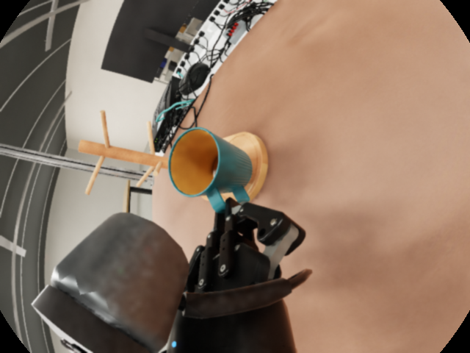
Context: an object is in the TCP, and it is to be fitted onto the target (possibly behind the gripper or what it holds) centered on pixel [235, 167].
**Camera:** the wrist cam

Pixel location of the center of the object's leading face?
(233, 170)

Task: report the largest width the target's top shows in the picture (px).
68

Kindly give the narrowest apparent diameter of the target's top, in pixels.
40

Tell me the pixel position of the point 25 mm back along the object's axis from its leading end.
(224, 168)

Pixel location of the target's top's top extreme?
(243, 134)

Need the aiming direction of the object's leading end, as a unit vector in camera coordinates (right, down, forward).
[0.49, 0.07, 0.87]

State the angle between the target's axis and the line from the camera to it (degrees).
54

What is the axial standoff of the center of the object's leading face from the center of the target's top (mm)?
26.0

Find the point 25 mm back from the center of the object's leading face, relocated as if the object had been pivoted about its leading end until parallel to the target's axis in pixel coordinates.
(219, 167)

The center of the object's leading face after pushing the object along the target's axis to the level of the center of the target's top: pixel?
(245, 173)

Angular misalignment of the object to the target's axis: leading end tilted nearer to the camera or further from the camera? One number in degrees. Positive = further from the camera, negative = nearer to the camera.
24

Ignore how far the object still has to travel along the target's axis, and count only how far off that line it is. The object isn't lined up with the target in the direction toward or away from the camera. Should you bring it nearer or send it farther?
Farther

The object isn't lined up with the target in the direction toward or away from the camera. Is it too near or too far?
Too near

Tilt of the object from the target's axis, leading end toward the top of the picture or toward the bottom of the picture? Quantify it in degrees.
0°

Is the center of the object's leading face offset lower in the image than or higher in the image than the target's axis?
Lower

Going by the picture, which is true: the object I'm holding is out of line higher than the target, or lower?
lower
